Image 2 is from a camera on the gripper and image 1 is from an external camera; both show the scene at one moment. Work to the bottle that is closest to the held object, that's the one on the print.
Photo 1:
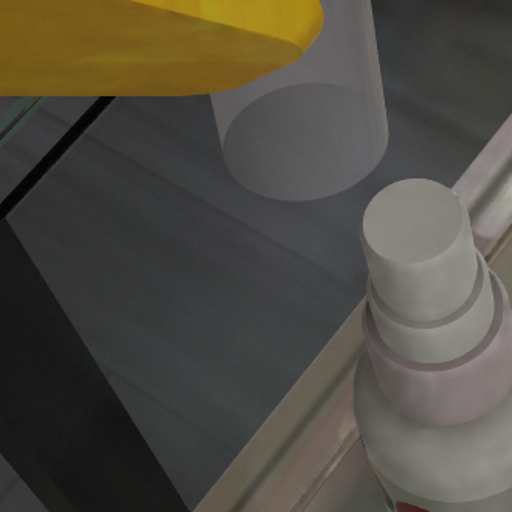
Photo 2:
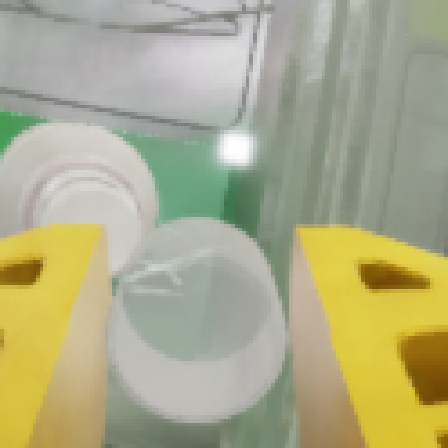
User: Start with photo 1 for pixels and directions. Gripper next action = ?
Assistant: Tilt the held object's back end 4° left and 8° closer to the camera, pivoting on its leading end. Shift the held object 8.9 mm right and 5.2 mm farther from the camera. Then slide it straight on.
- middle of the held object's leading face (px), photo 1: (305, 139)
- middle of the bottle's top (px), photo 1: (412, 219)
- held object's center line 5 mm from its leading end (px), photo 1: (298, 102)
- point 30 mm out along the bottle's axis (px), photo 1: (376, 50)
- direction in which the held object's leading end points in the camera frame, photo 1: [0.12, 0.64, 0.76]
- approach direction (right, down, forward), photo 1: [0.17, 0.51, 0.84]
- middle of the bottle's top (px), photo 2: (94, 233)
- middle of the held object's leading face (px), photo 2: (197, 290)
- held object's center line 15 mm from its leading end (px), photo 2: (196, 318)
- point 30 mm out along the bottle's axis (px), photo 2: (111, 262)
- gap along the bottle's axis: 25.9 mm
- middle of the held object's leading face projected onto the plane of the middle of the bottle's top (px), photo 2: (167, 261)
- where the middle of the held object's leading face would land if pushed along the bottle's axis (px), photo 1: (346, 276)
